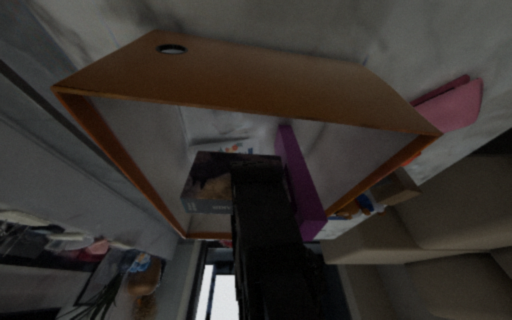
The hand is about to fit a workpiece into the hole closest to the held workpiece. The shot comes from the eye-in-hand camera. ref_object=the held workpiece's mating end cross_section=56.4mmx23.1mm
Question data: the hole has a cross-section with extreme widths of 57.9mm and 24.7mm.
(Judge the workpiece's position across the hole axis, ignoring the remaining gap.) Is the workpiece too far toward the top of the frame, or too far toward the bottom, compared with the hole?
Too far toward the top

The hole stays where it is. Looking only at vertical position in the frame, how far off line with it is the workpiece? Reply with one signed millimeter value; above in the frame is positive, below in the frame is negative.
+7.2 mm

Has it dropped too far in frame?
No
